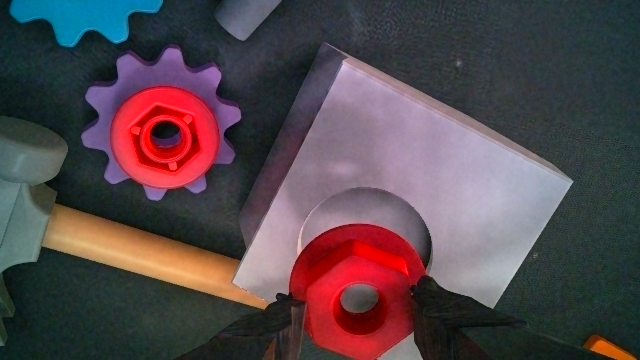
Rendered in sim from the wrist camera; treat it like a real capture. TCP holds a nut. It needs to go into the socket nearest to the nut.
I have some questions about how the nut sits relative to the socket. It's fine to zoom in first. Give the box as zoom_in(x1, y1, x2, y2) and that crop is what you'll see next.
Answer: zoom_in(230, 60, 530, 360)
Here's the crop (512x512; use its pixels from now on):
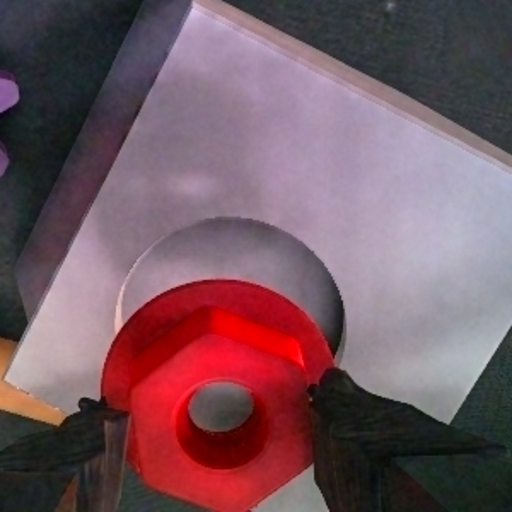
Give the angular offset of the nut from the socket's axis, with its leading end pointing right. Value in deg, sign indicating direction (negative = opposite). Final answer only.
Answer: -6
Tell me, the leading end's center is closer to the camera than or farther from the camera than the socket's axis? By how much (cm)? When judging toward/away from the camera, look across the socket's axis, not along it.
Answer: Farther, 0.05 cm
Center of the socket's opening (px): [229, 329]
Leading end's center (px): [218, 390]
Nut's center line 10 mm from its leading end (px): [221, 417]
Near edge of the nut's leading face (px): [234, 277]
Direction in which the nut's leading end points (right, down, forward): [0.02, -0.22, 0.98]
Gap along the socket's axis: 2.61 cm
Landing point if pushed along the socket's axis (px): [227, 332]
